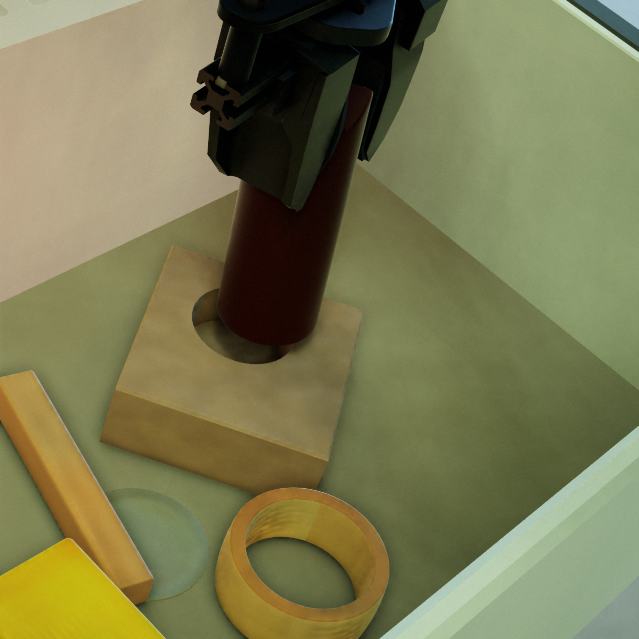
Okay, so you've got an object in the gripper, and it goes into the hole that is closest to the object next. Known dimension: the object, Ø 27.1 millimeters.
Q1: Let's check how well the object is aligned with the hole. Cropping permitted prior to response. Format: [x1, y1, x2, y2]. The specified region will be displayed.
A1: [130, 120, 390, 380]
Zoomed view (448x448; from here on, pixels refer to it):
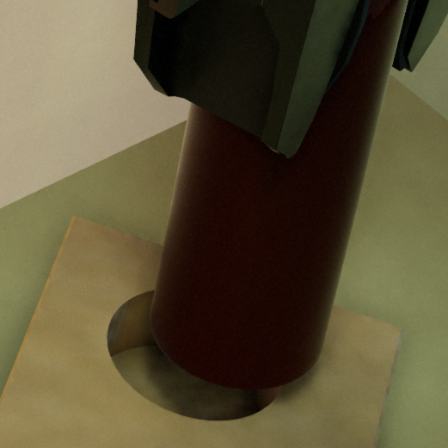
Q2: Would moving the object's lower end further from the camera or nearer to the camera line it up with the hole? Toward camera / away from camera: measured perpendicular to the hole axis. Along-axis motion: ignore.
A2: Nearer
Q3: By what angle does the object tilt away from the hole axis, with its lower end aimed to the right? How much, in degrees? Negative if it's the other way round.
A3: 6.2
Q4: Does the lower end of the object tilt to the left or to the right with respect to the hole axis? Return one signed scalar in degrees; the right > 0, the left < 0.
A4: 6.2
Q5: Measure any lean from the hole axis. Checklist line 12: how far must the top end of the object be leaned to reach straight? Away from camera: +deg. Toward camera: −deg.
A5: -1.9°
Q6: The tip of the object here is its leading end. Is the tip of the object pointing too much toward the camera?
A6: Yes
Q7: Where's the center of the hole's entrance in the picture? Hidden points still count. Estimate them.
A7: [196, 353]
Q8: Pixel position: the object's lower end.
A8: [236, 332]
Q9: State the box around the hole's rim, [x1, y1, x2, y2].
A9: [107, 288, 284, 420]
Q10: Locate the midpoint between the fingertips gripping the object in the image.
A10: [271, 74]
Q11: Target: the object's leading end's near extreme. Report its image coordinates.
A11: [216, 386]
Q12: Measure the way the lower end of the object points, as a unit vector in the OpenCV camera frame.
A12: [-0.18, 0.75, 0.64]
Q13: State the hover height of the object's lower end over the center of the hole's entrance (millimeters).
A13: 5.5
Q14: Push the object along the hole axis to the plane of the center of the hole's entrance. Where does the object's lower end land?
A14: [227, 357]
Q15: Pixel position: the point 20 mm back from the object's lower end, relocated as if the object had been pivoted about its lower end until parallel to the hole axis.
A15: [270, 239]
